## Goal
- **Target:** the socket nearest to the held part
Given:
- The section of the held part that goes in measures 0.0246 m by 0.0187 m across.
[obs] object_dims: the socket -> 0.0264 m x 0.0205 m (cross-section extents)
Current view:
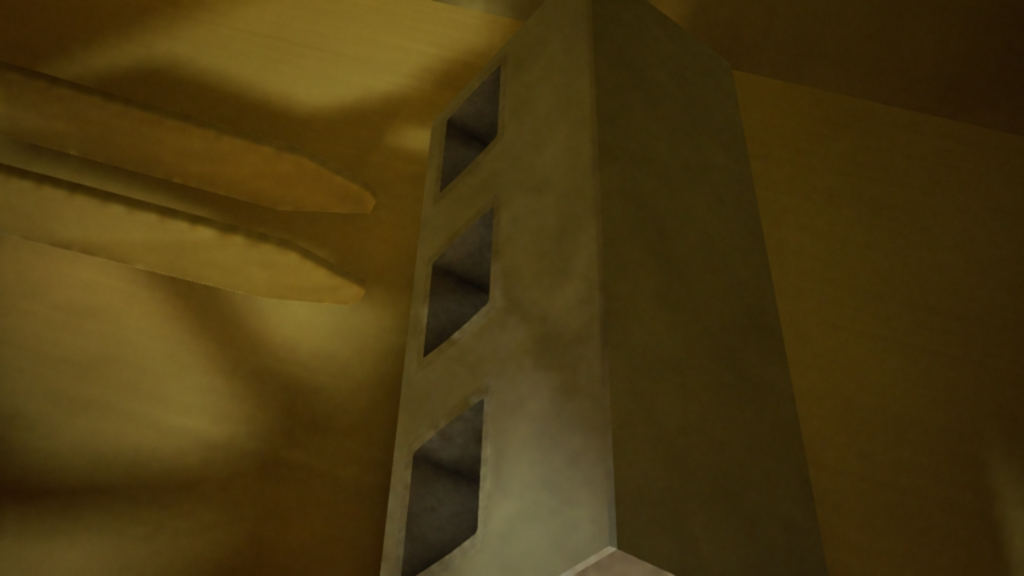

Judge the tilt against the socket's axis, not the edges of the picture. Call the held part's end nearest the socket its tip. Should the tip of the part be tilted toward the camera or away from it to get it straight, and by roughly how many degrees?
Away from the camera, 7°

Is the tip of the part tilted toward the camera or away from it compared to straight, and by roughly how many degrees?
Toward the camera, 7°

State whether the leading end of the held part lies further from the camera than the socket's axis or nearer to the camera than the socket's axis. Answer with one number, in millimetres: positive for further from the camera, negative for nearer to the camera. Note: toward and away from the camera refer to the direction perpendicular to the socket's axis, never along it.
12.9

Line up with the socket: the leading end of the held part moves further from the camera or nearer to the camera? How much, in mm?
12.9 mm nearer

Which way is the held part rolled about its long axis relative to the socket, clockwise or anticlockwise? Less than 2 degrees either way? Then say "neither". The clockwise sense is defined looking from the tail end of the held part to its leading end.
Clockwise

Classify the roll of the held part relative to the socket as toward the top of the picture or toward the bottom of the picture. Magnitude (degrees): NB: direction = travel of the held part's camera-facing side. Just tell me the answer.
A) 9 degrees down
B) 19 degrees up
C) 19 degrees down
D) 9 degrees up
A

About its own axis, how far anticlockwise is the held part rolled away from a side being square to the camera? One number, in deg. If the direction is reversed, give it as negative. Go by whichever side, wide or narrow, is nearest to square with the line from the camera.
36

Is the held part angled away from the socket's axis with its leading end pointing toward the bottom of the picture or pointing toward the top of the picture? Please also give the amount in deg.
13 degrees up

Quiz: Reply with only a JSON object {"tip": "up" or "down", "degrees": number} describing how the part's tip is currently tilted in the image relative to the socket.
{"tip": "up", "degrees": 13}
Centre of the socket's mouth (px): (458, 281)
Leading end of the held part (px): (367, 246)
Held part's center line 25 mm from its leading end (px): (241, 212)
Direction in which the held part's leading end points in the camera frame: [0.91, 0.24, 0.33]
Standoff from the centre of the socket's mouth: 15.0 mm
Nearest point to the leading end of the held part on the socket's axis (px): (393, 245)
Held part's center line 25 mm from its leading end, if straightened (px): (254, 184)
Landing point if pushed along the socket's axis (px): (430, 280)
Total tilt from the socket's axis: 15 degrees
